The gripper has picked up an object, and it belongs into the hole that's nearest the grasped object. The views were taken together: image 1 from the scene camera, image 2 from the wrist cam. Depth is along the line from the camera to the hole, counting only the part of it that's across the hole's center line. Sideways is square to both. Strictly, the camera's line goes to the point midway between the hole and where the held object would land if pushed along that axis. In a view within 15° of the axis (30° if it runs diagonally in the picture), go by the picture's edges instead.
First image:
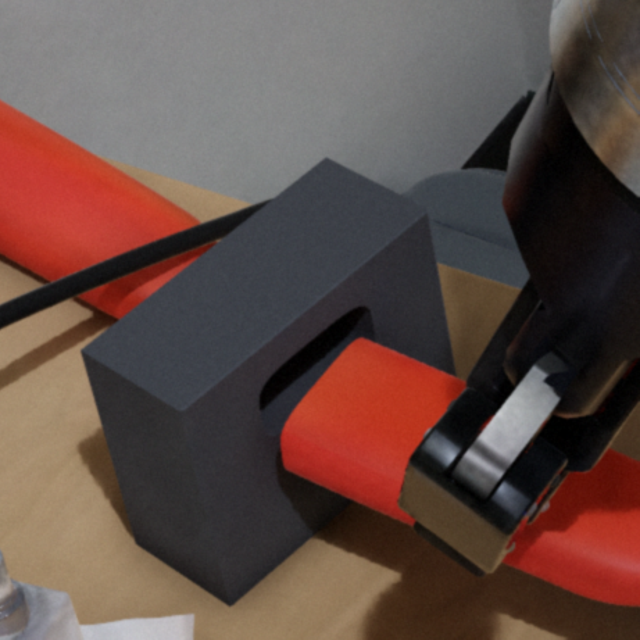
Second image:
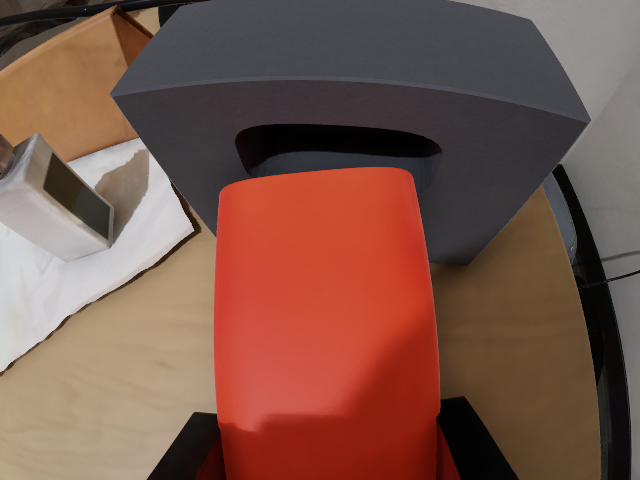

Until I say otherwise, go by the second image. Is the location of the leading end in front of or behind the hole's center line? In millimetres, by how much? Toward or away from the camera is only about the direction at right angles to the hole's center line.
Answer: behind, 6.2 mm

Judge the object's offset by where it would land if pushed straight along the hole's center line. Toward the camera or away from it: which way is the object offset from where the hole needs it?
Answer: Away

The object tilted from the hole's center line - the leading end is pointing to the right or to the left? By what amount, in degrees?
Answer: left, 11 degrees

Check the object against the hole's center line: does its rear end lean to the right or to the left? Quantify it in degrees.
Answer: right, 11 degrees

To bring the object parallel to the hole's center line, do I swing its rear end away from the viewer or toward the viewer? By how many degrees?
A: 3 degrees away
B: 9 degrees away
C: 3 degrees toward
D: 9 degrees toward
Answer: C
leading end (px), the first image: [323, 402]
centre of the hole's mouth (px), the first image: [318, 370]
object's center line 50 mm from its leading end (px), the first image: [488, 474]
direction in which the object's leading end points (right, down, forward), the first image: [-0.79, -0.33, 0.51]
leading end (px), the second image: [316, 194]
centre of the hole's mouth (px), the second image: [336, 162]
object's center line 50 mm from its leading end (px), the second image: [331, 441]
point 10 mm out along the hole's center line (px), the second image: [331, 203]
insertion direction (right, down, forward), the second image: [0.12, -0.91, 0.40]
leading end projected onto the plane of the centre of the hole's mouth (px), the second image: [319, 177]
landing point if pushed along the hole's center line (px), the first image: [310, 395]

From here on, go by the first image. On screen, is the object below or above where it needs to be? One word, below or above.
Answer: below

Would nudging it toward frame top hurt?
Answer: No
